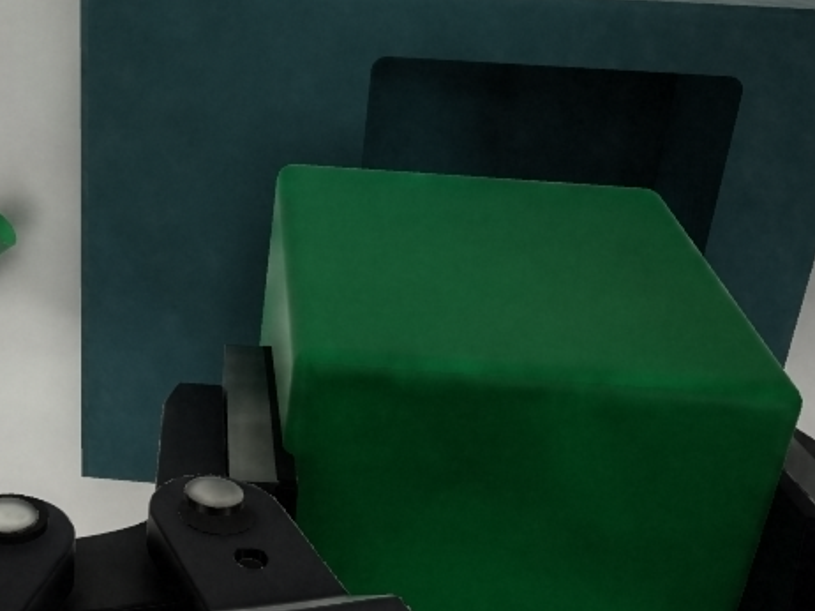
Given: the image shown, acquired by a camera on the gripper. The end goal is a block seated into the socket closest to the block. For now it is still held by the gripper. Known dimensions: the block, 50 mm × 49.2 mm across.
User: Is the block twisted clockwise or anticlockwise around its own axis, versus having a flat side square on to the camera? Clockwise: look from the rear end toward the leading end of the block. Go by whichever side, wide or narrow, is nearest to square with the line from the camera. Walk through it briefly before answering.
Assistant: Across its leading end, its midline runs from x=261, y=325 to x=618, y=351
Square to the camera, that would run from x=268, y=382 to x=619, y=292
So it's rolled about 22° clockwise
Final answer: Clockwise

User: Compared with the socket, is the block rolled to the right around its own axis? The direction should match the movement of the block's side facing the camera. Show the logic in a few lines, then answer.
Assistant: Across its leading end, its midline runs from x=261, y=325 to x=618, y=351
Matched to the socket, that would run from x=261, y=330 to x=619, y=346
So it's rolled about 2° to the right
Final answer: Yes

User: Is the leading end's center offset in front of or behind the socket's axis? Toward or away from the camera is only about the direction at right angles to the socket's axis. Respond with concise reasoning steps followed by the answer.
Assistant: Leading end at x=439, y=338, socket at x=529, y=232
Gap along the axis ≈ 18.0 mm
Pushed straight in, it lands at x=430, y=276
Its miss has a component of 23.4 px away from the viewer
Scale that way ≈ 6.0 px/mm
Offset = 23.4 / 6.0 = 3.9 mm
Final answer: Behind

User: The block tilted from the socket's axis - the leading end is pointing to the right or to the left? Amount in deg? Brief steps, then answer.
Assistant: Leading end at x=439, y=338
50 mm back along its center line: x=508, y=582
If it were straight, that would be at x=476, y=585
The difference has a component of 32.6 px to the right
At about 9.82 px/mm, that's 32.6 / 9.82 = 3.3 mm
Its rear end leans asin(3.3 / 50) = 4° that way, so its leading end points to the left
Final answer: Left, 4°

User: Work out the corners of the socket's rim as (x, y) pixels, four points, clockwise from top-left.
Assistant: x=372, y=55, x=746, y=77, x=671, y=392, x=340, y=366

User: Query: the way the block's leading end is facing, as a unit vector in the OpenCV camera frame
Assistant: [0.05, -0.44, 0.90]

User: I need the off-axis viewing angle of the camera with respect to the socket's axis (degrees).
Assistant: 28°
